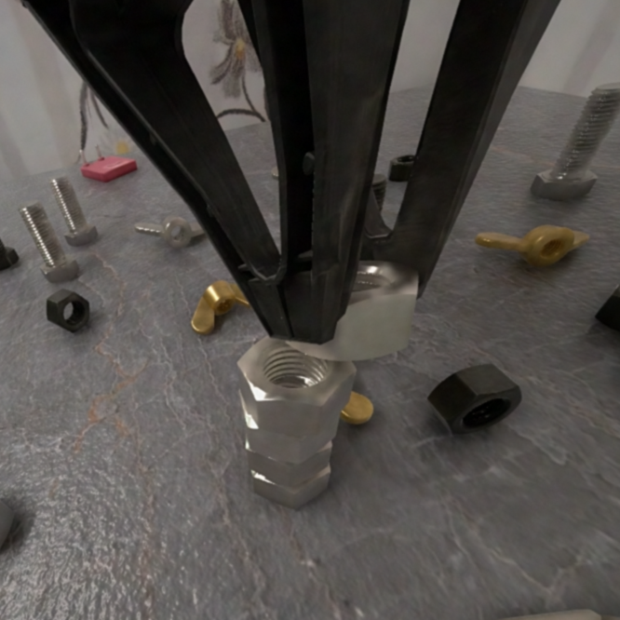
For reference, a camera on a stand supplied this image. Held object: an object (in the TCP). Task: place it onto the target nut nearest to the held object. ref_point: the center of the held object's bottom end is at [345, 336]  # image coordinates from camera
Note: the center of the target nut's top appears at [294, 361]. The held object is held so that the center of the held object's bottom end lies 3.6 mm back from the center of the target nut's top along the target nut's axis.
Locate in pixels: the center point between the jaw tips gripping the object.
[342, 312]
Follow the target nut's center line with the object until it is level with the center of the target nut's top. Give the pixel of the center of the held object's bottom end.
[343, 348]
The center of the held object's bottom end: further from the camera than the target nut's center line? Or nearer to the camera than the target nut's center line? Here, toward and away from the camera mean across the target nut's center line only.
further
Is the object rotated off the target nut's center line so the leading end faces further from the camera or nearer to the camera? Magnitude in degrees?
nearer, 12 deg
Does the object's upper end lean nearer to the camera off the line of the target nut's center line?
no
